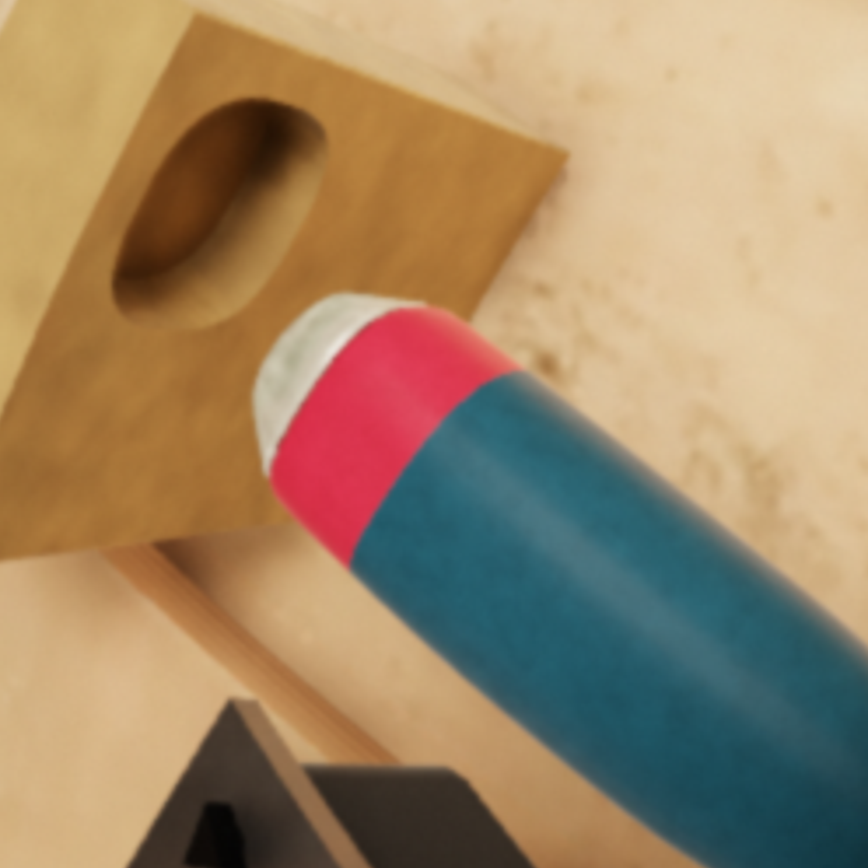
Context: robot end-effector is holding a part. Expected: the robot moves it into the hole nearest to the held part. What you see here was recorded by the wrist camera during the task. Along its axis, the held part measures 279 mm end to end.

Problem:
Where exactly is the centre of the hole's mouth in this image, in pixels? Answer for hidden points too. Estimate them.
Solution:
(223, 218)

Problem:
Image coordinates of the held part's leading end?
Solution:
(299, 346)

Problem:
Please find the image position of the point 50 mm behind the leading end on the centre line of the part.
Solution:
(601, 607)

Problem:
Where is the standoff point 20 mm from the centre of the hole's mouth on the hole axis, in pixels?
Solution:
(322, 300)

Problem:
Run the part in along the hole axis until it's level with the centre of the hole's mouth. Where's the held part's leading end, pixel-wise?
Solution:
(199, 260)

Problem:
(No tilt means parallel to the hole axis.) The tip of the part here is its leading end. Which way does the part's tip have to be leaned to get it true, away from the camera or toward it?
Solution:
Away

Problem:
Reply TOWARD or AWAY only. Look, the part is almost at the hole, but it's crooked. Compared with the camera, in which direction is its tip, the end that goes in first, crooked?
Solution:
TOWARD

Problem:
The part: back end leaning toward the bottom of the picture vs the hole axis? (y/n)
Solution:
yes
